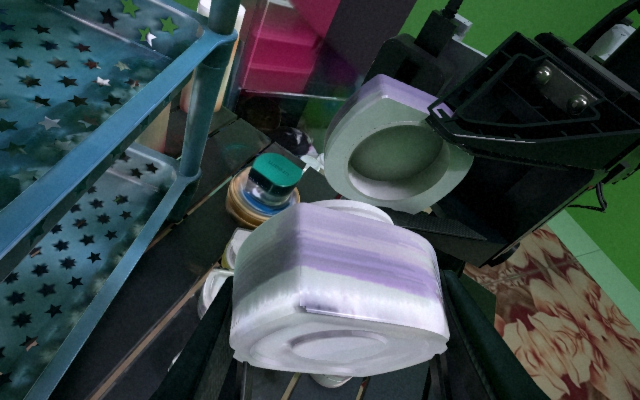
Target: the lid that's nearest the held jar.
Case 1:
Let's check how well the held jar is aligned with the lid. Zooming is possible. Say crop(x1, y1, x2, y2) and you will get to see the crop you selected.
crop(180, 10, 570, 400)
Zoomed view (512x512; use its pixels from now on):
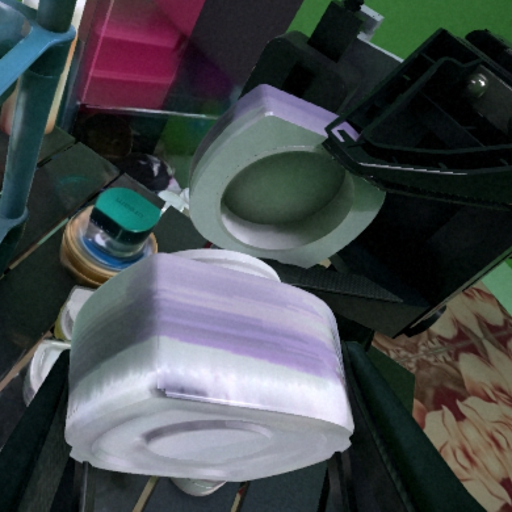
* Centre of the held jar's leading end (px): (201, 295)
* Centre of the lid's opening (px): (286, 205)
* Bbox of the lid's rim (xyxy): [220, 151, 354, 250]
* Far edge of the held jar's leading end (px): (212, 331)
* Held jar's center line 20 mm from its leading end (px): (206, 381)
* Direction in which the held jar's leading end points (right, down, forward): [-0.02, -0.81, 0.59]
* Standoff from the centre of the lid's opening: 37 mm
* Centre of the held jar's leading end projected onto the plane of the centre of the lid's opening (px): (197, 187)
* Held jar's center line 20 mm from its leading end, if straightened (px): (205, 376)

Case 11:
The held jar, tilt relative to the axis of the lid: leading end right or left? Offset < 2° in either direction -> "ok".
ok

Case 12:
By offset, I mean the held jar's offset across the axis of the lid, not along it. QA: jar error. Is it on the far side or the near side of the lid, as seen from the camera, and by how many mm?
Near side, 12 mm

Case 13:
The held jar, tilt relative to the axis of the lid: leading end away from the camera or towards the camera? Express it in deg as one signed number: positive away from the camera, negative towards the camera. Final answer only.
-5.8

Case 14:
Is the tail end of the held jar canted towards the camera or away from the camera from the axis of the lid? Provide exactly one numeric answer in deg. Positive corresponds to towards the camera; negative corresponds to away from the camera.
-5.8

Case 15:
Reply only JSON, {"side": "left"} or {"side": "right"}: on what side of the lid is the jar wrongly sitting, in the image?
{"side": "left"}

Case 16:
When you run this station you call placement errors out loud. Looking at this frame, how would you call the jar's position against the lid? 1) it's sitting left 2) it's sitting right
1
